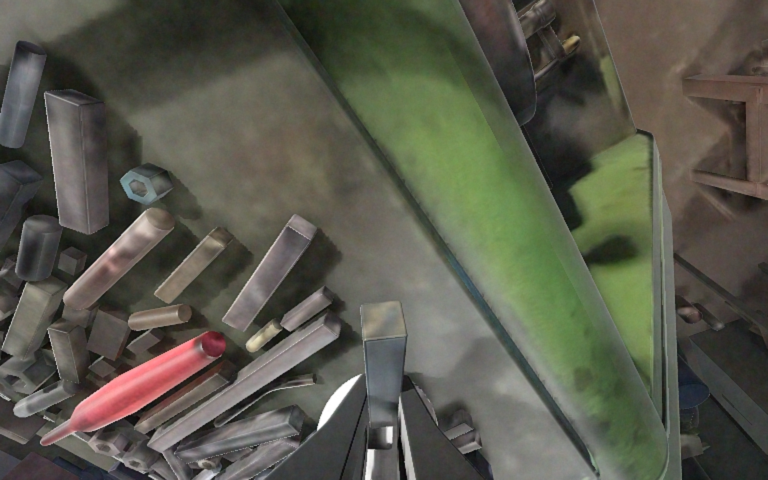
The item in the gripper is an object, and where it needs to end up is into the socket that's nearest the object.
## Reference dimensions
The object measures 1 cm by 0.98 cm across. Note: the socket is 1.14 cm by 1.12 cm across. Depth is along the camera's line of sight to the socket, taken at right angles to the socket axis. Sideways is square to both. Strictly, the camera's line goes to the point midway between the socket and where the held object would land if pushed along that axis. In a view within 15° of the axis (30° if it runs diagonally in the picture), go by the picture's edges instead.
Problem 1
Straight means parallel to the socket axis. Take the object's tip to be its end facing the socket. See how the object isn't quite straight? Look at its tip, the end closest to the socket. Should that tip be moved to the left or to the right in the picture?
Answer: Right
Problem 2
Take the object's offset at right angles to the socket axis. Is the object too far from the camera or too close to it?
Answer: Too far from the camera, by 3.3 mm.
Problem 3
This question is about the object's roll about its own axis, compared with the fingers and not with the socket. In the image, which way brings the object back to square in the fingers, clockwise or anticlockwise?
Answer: clockwise
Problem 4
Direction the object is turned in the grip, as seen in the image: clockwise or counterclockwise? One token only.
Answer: counterclockwise
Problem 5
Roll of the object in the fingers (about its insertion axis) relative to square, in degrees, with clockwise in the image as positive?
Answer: -9°
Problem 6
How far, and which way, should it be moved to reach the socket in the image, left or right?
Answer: 4.2 mm left
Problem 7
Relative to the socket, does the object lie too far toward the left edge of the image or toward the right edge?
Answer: It lies too far toward the right edge.
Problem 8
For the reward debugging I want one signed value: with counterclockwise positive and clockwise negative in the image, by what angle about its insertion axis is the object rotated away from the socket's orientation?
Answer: 9°
